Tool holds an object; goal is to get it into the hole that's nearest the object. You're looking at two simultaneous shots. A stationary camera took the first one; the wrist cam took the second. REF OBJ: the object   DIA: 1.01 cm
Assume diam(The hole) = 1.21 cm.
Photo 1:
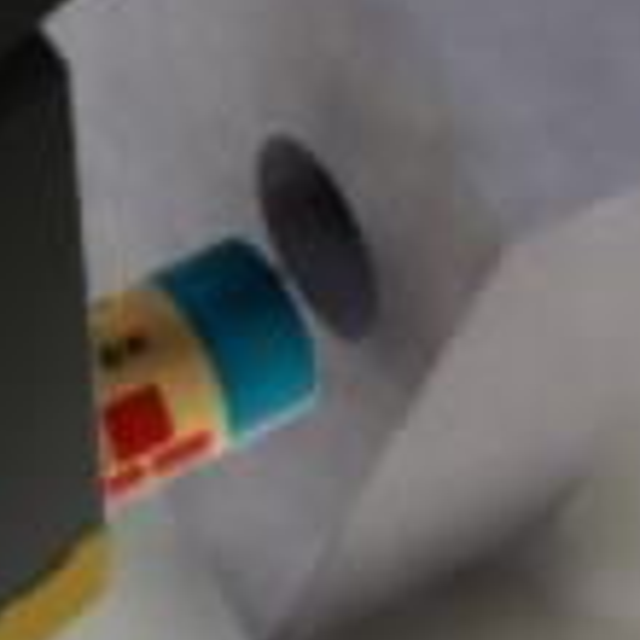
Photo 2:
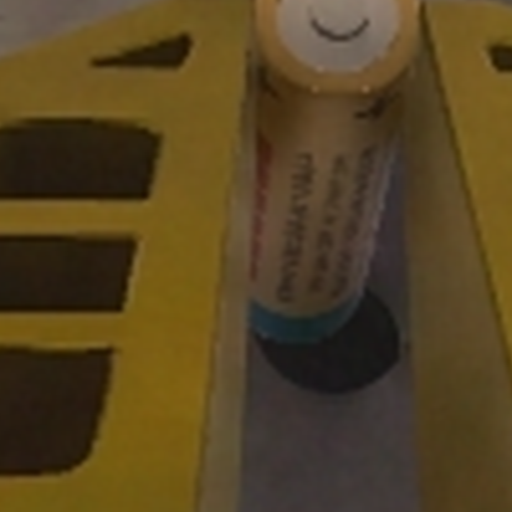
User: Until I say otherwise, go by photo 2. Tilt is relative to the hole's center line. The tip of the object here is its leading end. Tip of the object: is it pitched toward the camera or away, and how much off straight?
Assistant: Toward, 4°
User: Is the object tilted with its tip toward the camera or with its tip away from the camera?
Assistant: It's tilted 4° with its tip toward the camera.
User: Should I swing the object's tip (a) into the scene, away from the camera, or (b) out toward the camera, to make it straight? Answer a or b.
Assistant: a
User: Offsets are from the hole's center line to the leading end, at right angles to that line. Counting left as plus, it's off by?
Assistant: 3.1 mm
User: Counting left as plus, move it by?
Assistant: -3.1 mm
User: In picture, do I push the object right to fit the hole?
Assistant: Yes
